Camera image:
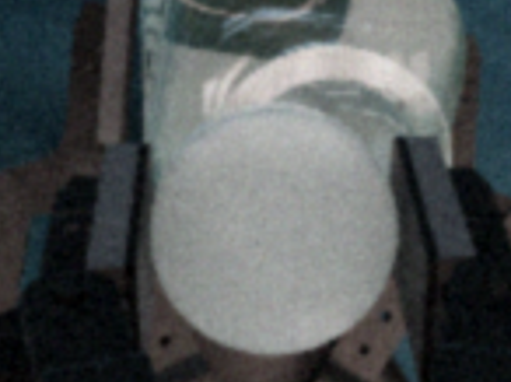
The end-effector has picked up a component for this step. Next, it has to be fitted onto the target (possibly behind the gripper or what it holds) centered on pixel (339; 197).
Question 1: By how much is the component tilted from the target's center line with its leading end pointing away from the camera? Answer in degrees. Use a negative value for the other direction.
15
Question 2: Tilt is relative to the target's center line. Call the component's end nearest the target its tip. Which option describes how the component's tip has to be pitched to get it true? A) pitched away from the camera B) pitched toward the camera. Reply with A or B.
B
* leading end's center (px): [272, 220]
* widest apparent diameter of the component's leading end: 241 px
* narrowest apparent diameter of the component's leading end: 235 px
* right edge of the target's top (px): [433, 171]
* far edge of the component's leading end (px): [304, 333]
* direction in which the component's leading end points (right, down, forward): [-0.07, -0.12, 0.99]
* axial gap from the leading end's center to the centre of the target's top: 5.7 mm
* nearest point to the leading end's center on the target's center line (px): [344, 211]
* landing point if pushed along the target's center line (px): [269, 206]
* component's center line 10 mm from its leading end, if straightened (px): [278, 248]
